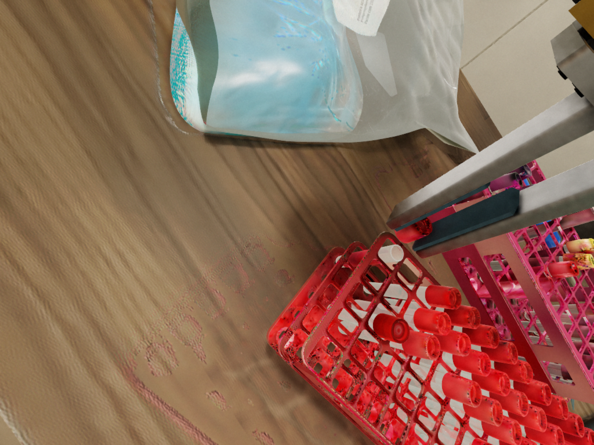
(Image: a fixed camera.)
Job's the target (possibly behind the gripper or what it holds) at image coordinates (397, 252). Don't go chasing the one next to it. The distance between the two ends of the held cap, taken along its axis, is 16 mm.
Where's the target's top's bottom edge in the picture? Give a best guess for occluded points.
(399, 261)
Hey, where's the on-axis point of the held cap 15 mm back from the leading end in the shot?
(422, 224)
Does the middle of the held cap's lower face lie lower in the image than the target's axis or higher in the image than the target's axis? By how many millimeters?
higher, 12.0 mm
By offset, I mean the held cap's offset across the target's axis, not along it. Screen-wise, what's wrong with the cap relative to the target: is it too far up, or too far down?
It's too far up on the screen.
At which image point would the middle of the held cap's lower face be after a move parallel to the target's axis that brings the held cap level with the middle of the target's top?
(393, 234)
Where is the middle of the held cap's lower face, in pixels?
(402, 232)
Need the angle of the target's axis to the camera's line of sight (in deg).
44 degrees
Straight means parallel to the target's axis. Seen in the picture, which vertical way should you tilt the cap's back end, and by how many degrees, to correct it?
Down, 8°
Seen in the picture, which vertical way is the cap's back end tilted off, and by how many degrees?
Up, 8°
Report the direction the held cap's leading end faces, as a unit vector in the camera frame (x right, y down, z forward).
[-0.40, 0.35, 0.84]
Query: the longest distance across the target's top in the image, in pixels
18 px
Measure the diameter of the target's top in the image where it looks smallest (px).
13 px
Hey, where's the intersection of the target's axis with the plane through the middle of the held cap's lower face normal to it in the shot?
(406, 251)
